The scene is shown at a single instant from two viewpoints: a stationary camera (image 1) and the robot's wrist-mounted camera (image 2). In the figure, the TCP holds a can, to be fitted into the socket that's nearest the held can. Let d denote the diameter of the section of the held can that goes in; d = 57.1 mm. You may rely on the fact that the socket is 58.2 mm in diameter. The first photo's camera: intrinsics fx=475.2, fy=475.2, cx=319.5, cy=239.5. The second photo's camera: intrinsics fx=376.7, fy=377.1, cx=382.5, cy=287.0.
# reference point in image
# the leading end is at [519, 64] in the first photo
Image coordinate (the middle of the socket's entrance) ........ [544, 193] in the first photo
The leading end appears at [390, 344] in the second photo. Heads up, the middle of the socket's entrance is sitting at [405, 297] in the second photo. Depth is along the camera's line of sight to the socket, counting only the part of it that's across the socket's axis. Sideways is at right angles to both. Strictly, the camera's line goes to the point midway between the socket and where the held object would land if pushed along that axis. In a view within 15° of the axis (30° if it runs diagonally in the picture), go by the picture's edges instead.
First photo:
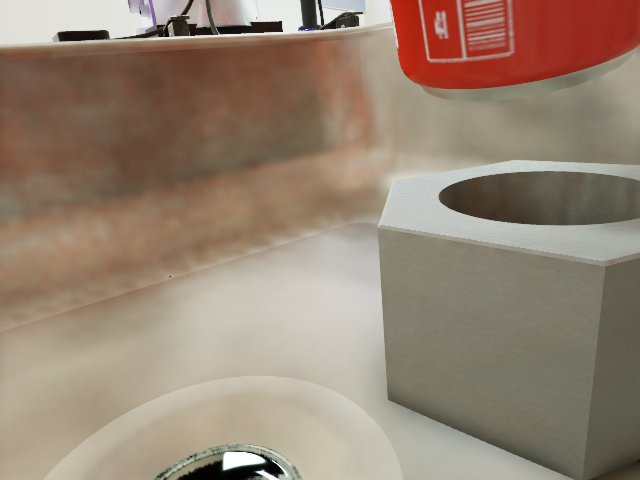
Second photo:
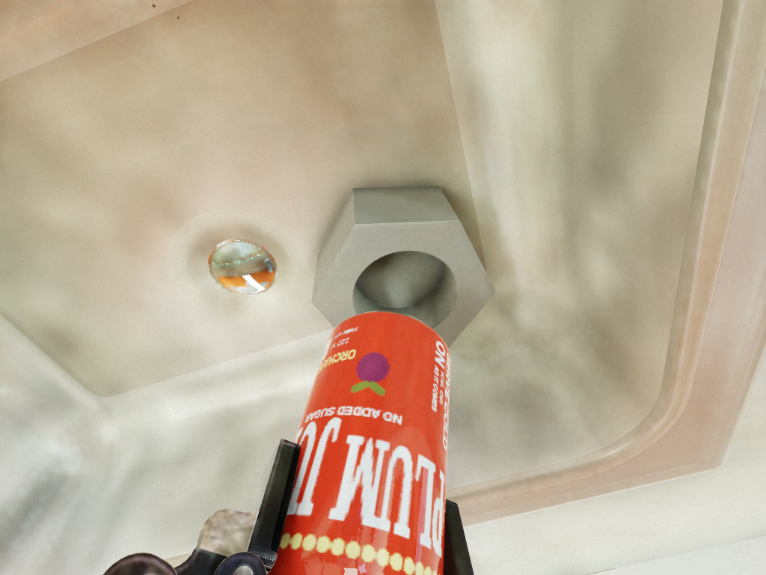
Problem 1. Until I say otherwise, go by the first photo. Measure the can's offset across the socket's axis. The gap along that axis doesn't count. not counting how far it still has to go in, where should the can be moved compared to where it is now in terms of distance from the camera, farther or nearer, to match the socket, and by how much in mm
farther, 9.0 mm
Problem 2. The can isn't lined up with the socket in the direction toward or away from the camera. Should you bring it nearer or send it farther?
Farther
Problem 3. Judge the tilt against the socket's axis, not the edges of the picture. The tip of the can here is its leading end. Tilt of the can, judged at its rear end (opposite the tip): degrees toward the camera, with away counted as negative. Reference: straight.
16°
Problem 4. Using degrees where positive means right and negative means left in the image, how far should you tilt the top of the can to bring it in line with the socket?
4°
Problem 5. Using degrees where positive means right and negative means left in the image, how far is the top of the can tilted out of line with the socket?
-4°
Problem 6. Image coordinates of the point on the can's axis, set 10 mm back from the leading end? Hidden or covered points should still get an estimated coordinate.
[517, 22]
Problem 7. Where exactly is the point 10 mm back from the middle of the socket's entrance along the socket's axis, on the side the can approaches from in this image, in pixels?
[546, 157]
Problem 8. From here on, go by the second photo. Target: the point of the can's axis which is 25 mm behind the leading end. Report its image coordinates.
[381, 391]
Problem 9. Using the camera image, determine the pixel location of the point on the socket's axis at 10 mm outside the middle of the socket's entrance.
[407, 308]
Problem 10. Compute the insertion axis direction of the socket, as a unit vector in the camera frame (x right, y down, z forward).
[-0.08, -0.55, 0.83]
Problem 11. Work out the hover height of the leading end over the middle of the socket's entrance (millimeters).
35.1
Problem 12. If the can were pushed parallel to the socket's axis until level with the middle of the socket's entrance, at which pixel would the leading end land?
[384, 301]
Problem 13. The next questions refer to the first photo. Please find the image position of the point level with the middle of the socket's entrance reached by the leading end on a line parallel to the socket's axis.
[514, 201]
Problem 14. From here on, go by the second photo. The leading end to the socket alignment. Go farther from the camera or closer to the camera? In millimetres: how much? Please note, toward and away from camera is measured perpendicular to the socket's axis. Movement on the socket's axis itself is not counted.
0.1 mm closer
